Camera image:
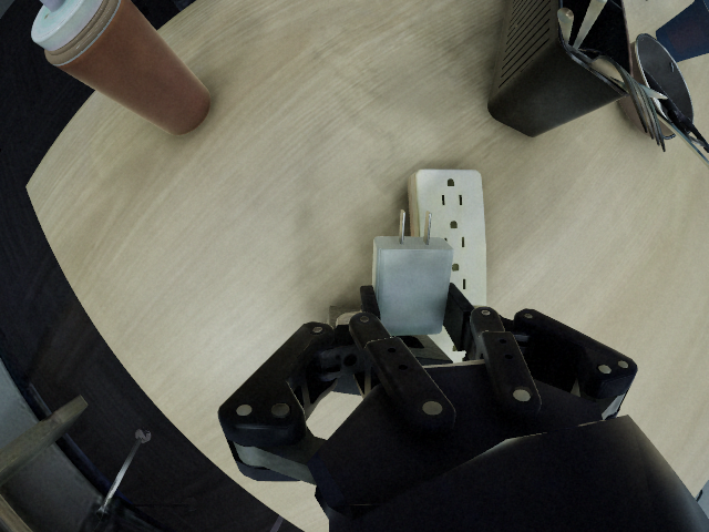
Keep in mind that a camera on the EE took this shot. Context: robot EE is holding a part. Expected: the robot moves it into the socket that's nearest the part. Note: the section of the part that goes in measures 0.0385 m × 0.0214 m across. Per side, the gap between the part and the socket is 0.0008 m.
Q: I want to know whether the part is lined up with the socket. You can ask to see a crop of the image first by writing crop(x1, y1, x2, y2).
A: crop(300, 160, 540, 400)
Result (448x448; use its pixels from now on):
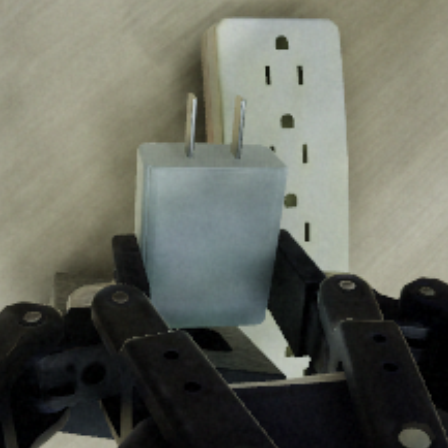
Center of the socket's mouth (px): (163, 332)
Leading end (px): (197, 309)
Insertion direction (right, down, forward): [-0.19, 0.98, 0.07]
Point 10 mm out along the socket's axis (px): (170, 300)
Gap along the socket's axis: 8.7 mm
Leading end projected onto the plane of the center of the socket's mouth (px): (191, 336)
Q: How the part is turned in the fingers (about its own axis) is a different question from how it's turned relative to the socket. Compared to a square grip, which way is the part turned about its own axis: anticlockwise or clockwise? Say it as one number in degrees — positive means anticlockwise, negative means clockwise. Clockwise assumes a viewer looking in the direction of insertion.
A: 1
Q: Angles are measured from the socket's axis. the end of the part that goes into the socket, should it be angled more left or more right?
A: left
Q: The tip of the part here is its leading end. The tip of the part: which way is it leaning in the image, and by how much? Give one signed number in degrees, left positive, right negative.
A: -5°
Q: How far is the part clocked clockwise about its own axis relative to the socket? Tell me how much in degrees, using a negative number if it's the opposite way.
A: -1
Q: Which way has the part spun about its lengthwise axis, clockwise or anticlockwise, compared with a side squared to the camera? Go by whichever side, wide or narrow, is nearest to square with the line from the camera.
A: Anticlockwise
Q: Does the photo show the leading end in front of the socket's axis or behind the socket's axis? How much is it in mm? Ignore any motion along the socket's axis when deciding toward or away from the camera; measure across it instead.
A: Hard to tell from this view: somewhere between 6.0 mm in front and 4.0 mm behind. I'd look again from closer, or from another side.
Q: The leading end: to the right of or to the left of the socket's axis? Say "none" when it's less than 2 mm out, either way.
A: Right
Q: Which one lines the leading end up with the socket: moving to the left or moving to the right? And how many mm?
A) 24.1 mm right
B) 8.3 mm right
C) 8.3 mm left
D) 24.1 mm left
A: C
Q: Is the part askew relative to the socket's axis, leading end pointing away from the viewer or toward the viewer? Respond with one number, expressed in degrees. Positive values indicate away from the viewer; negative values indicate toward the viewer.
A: 20
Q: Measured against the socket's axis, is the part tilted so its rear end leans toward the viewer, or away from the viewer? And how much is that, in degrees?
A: Toward, 20°
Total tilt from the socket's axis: 21°
